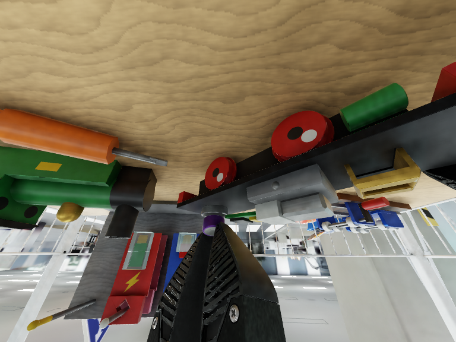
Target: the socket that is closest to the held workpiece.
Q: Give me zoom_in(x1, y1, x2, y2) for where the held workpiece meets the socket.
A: zoom_in(170, 170, 270, 270)
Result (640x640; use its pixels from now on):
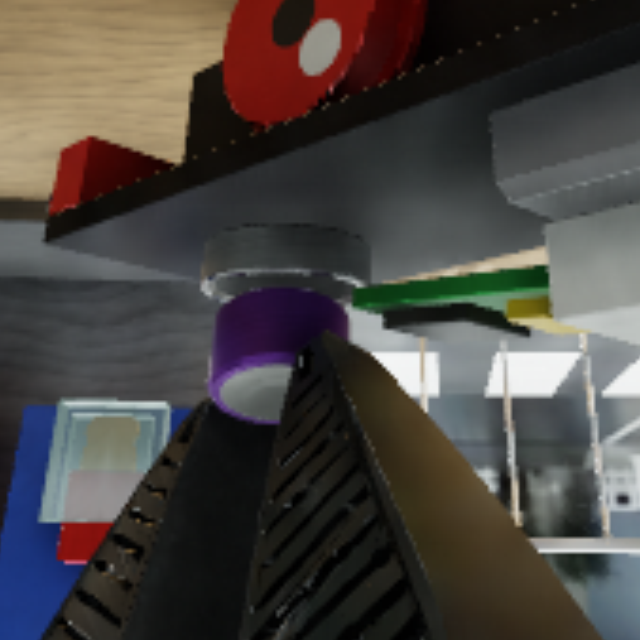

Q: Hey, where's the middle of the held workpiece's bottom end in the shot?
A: (282, 320)

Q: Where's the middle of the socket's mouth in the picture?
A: (286, 291)

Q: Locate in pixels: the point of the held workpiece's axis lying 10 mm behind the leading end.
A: (279, 394)

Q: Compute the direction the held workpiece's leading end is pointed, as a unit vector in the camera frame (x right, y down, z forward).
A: [-0.03, -0.65, 0.76]

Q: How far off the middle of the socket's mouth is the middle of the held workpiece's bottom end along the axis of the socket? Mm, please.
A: 4 mm

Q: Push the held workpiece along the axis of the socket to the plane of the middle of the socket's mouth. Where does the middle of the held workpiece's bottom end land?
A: (284, 291)

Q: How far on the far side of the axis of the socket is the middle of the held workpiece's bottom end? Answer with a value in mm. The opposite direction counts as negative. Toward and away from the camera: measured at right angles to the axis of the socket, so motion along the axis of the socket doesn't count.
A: 0

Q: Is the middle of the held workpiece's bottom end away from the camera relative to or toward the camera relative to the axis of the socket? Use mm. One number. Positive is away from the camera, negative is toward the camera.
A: 0

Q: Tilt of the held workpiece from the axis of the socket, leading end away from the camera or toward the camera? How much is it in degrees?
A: Away, 19°

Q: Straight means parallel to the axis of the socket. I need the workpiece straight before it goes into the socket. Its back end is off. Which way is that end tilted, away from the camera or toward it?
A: Toward the camera.
